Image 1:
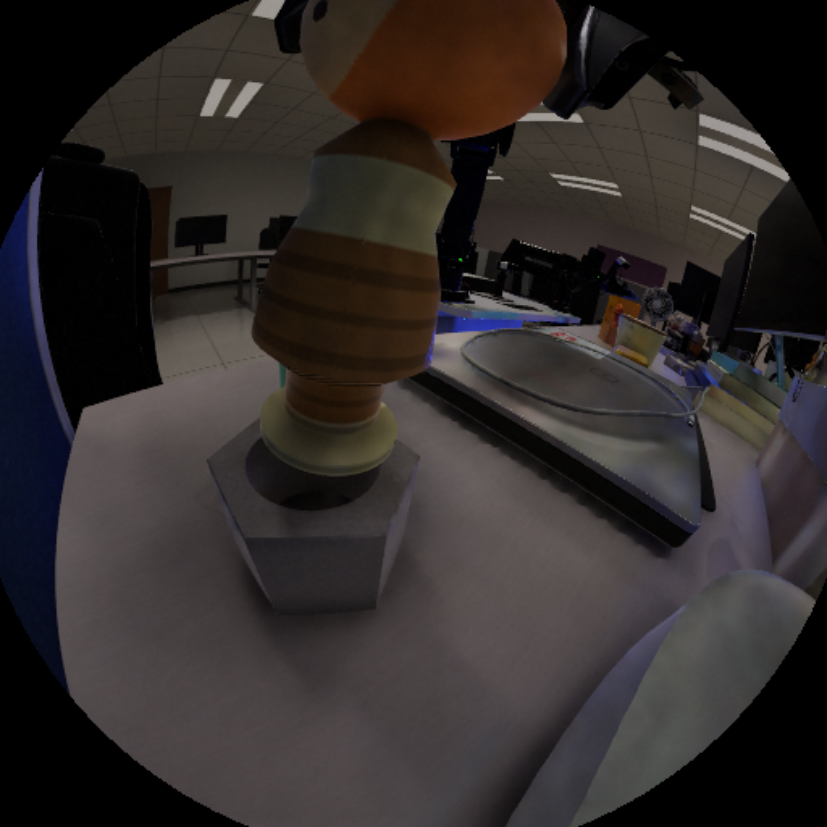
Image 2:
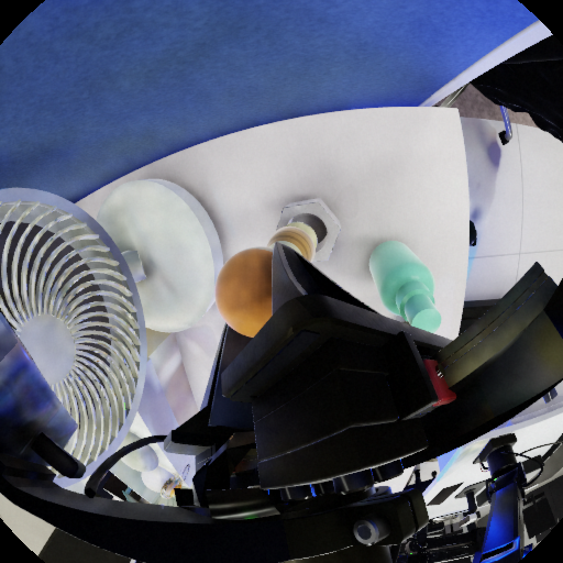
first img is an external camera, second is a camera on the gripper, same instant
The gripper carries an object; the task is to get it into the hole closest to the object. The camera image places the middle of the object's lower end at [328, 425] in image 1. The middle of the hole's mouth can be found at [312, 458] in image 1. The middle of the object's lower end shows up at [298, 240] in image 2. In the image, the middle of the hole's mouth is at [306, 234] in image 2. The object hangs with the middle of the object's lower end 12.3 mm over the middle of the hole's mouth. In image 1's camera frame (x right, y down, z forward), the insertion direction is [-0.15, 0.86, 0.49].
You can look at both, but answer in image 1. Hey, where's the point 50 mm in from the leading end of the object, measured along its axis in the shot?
[381, 179]
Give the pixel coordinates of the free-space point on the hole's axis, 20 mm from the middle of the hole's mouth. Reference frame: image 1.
[310, 386]
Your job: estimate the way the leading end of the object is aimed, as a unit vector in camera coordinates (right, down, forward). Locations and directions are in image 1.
[-0.27, 0.81, 0.52]
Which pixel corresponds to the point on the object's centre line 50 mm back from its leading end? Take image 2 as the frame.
[279, 266]
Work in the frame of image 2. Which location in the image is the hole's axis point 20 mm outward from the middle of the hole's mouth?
[303, 239]
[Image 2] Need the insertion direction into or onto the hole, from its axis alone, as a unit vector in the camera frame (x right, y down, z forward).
[0.19, -0.39, 0.90]
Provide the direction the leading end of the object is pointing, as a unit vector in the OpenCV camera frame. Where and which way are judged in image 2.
[0.29, -0.45, 0.85]
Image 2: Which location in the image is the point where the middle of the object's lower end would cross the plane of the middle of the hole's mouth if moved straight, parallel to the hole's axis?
[300, 236]
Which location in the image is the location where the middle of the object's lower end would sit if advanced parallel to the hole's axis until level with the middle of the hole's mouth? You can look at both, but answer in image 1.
[328, 468]
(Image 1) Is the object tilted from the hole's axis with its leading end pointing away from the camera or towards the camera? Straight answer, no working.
Away
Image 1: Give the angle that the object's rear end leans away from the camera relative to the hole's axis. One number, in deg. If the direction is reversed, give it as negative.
-4
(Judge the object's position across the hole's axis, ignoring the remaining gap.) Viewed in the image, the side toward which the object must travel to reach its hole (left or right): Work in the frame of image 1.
Left
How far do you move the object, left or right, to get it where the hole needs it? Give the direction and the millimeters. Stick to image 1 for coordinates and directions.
3.9 mm left
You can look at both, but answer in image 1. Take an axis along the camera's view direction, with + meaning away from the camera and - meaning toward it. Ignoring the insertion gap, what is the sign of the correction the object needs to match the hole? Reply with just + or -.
+
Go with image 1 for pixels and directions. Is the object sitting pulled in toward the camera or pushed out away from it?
Pulled in toward the camera, 3.9 mm.
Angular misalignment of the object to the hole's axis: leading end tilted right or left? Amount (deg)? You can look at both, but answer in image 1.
Left, 6°
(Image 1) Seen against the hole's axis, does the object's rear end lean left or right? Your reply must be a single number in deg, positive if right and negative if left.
+6
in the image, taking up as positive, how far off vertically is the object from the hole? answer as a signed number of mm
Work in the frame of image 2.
-2.5 mm
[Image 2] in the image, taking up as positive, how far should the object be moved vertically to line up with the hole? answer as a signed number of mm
+2.5 mm
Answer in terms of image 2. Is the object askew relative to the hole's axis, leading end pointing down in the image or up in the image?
Up
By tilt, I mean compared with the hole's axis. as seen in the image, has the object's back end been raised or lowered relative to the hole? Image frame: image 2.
it's been lowered.
